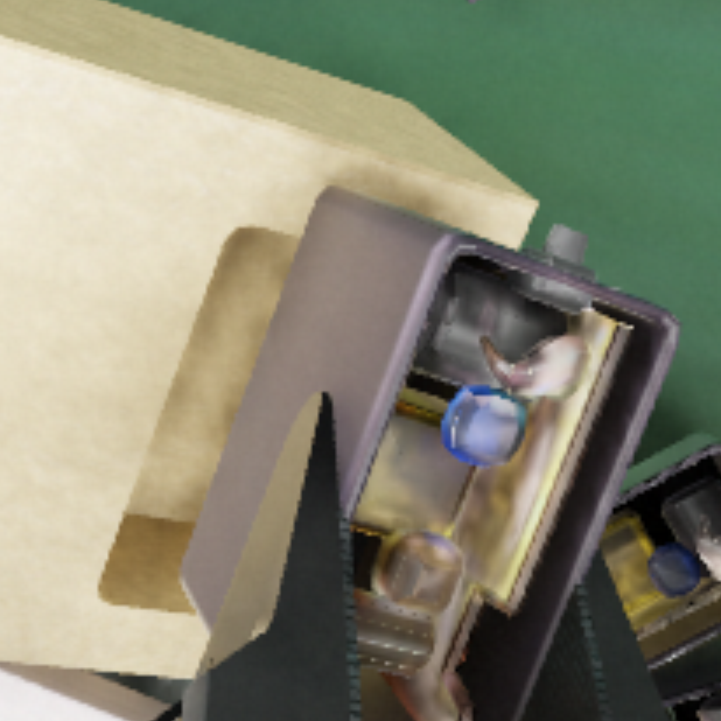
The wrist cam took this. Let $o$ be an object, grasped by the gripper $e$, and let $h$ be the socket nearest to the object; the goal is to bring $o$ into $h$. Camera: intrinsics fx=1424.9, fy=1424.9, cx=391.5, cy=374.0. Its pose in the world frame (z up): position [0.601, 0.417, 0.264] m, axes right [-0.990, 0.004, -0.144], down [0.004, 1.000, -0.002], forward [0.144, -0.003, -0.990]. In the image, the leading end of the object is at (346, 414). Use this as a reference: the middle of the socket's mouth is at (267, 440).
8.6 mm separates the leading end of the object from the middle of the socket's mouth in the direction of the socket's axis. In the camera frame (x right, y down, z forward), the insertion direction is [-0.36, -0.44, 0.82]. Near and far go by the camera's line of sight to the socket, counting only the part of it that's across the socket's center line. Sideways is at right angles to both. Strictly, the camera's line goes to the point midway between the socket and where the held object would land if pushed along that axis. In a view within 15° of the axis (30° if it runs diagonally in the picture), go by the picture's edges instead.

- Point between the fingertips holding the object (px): (433, 432)
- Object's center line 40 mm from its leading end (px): (477, 528)
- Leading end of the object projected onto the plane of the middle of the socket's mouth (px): (322, 381)
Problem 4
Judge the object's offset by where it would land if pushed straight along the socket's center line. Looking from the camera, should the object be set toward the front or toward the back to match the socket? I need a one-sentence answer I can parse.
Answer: It should be set toward the back.
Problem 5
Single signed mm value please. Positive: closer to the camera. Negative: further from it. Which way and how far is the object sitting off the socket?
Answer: 2.7
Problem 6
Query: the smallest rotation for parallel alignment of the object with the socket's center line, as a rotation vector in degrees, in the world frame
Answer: [-12, -4, -5]
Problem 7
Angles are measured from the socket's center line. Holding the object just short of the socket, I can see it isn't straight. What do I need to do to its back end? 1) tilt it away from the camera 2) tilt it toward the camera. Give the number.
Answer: 1
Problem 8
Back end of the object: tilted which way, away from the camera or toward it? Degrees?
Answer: Toward the camera, 13°
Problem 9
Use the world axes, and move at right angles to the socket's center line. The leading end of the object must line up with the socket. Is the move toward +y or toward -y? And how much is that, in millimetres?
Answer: +y, 7.2 mm
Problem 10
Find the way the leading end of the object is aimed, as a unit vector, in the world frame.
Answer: [0.46, -0.24, -0.86]
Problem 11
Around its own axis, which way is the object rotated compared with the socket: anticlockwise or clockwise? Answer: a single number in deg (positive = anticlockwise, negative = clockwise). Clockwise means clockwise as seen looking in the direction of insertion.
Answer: -3
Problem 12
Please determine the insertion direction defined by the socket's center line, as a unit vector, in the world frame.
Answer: [0.48, -0.45, -0.76]
